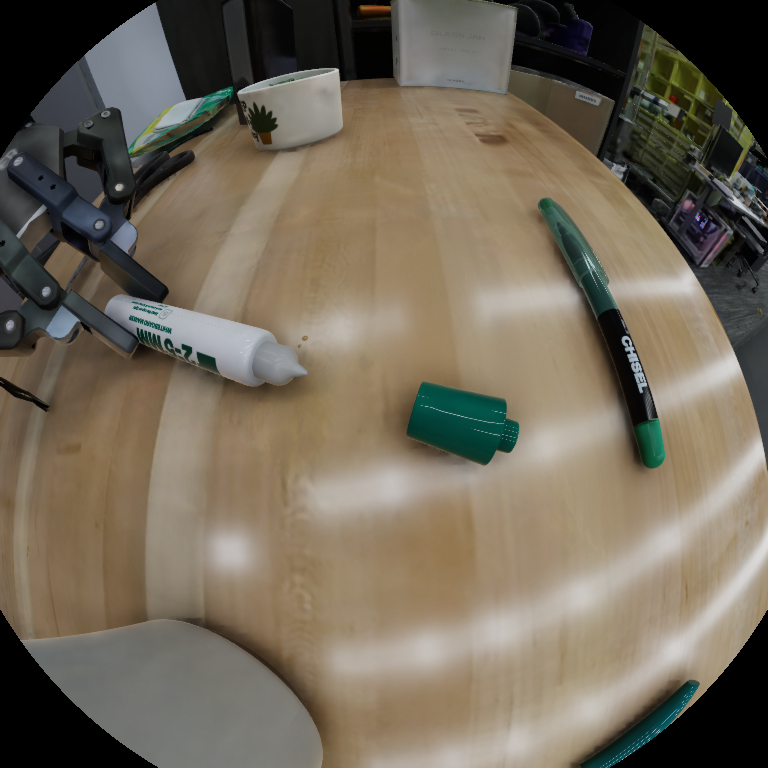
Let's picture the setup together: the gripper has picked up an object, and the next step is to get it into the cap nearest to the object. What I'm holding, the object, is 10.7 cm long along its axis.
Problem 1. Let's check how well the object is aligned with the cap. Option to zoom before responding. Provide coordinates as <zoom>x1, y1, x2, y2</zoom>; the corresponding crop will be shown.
<zoom>150, 230, 470, 550</zoom>
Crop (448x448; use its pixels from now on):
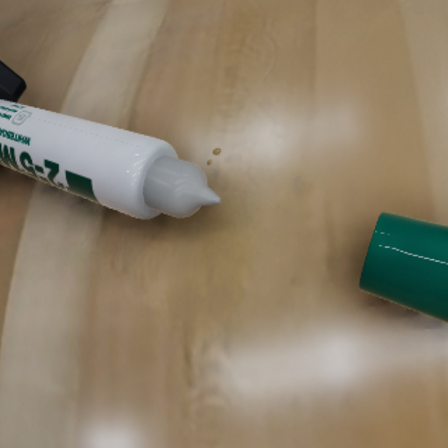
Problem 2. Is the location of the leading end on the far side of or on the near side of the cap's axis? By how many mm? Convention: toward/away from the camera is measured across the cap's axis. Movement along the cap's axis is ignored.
Hard to tell from this view: somewhere between 5.0 mm to the near side and 14.0 mm to the far side. A closer look or another angle would help.
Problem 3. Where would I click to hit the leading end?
(220, 201)
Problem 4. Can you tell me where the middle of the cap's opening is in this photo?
(370, 250)
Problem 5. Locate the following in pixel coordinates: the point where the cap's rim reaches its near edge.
(368, 249)
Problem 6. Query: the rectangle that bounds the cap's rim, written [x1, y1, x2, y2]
[359, 214, 381, 285]
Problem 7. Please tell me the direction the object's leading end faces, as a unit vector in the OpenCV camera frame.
[0.95, 0.28, -0.17]
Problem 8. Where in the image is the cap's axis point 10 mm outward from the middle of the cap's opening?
(319, 234)
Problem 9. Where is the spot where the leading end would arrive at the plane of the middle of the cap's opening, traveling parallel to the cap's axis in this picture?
(371, 246)
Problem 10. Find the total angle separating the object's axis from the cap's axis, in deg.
0°
